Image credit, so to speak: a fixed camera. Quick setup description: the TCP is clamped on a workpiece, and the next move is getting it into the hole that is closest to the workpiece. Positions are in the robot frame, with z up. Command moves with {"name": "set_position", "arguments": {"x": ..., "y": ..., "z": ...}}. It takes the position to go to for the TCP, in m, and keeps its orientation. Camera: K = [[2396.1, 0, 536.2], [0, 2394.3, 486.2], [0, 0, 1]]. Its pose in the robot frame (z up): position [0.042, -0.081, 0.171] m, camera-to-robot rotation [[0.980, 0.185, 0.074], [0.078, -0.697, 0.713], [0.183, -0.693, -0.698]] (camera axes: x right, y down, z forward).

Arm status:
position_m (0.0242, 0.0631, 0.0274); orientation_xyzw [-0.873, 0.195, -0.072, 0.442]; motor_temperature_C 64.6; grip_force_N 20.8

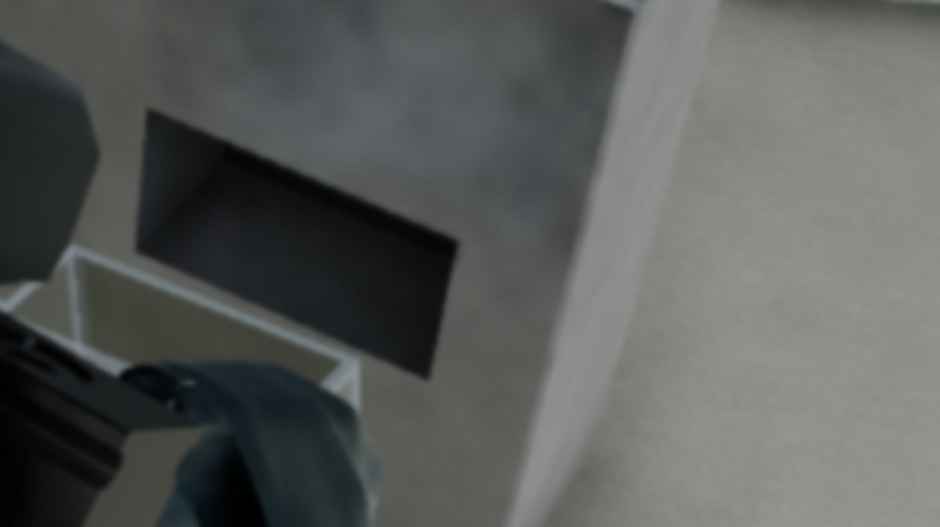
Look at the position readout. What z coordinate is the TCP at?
0.0274
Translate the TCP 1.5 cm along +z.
{"name": "set_position", "arguments": {"x": 0.0242, "y": 0.0631, "z": 0.0424}}
